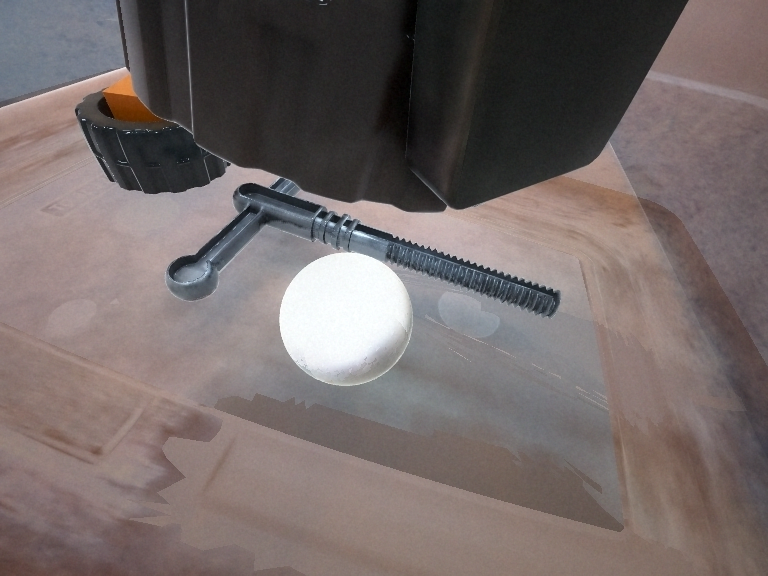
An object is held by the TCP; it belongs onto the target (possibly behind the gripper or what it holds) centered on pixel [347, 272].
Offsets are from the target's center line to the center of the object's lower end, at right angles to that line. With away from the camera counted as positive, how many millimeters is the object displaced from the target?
6 mm
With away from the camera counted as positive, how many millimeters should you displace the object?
-6 mm
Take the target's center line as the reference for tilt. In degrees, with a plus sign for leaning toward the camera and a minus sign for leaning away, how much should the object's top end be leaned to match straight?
+3°
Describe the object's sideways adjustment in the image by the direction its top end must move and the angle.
Left, 14°
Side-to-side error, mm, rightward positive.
-1 mm
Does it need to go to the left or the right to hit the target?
right
